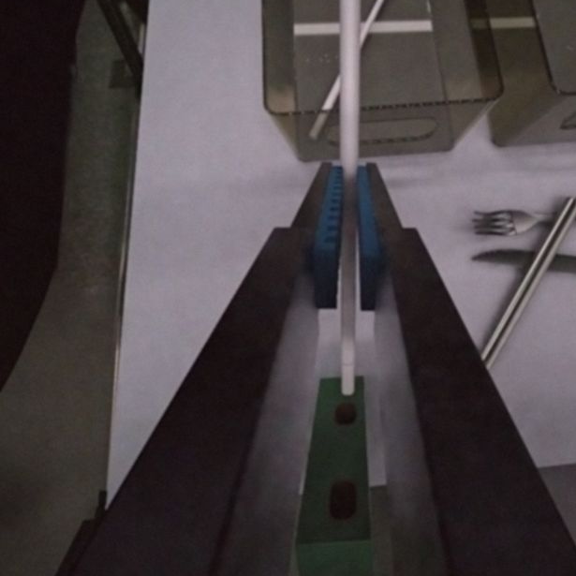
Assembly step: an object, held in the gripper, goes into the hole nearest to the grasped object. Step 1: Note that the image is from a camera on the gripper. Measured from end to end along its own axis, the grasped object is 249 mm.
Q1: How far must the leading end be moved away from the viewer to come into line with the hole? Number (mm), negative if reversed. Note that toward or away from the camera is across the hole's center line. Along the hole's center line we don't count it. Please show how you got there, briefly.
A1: Leading end at [347, 389], hole at [345, 413]
Gap along the axis ≈ 15.8 mm
Pushed straight in, it lands at [349, 410]
Its miss has a component of 2.4 px away from the viewer
Scale that way ≈ 1.73 px/mm
Offset = 2.4 / 1.73 = 1.4 mm
Answer: -1.4
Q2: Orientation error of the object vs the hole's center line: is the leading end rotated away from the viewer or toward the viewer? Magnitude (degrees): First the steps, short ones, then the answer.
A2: If it were straight, the object would be seen about 41° from end-on
It's seen about 30° from end-on
Its tail end leans 41 - 30 = 11° toward the viewer, so its leading end points away from the viewer
Answer: 11° away
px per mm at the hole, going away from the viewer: 1.8
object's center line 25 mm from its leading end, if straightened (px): [345, 352]
